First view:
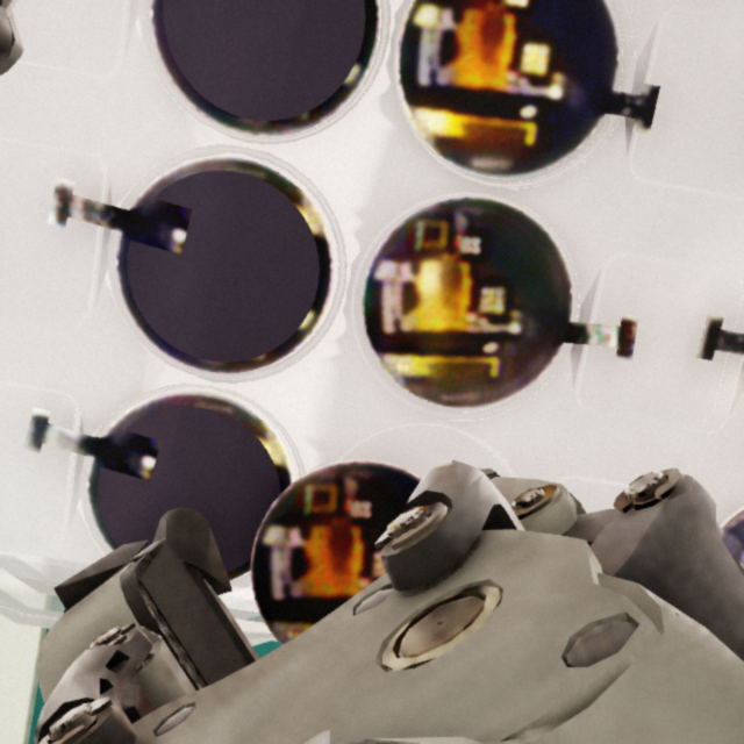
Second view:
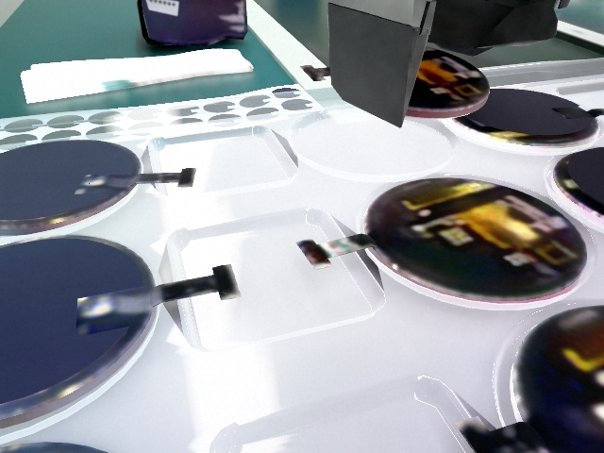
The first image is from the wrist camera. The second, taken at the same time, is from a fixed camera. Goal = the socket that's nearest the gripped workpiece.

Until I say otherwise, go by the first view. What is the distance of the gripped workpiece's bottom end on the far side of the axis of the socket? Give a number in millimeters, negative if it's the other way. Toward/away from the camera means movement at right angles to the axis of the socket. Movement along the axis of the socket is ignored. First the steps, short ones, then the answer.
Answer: The first view: leading end at (360, 566), socket at (420, 528)
The second view: leading end at (408, 81), socket at (372, 135)
Let g be the gap along the axis, d the offset away from the first view's camera, and s the offset to the right in the first view
s ≈ -14.2 mm
In the first view it looks 4.5 mm out along the axis: 0.38 g + 0.92 d + 0.09 s = 4.5
In the second view it looks 16.2 mm out along the axis: 0.92 g + 0.28 d - 0.28 s = 16.2
Solving: g = 13.0 mm, d = 0.9 mm
Final answer: 0.9
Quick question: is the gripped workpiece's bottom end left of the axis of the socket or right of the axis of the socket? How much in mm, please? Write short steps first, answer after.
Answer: Leading end at (360, 566), socket at (420, 528)
Gap along the axis ≈ 13.1 mm
Pushed straight in, it lands at (358, 542)
Its miss has a component of 62.8 px left
Scale that way ≈ 4.41 px/mm
Offset = 62.8 / 4.41 = 14.2 mm
Final answer: 14.2 mm left
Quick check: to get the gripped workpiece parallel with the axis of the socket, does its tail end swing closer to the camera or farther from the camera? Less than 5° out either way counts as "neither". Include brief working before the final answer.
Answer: Leading end at (360, 566)
10 mm back along its center line: (360, 580)
If it were straight, that would be at (361, 587)
The difference has a component of 7.0 px closer to the camera
At about 4.66 px/mm, that's 7.0 / 4.66 = 1.5 mm
Its tail end leans asin(1.5 / 10) = 9° that way, so its leading end points farther from the camera
Final answer: Farther
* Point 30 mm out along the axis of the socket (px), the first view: (435, 588)
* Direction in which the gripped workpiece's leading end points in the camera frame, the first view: [-0.02, -0.04, 1.00]
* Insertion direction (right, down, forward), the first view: [-0.04, -0.19, 0.98]
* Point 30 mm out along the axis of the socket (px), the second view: (381, 28)
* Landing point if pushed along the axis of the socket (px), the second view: (403, 123)
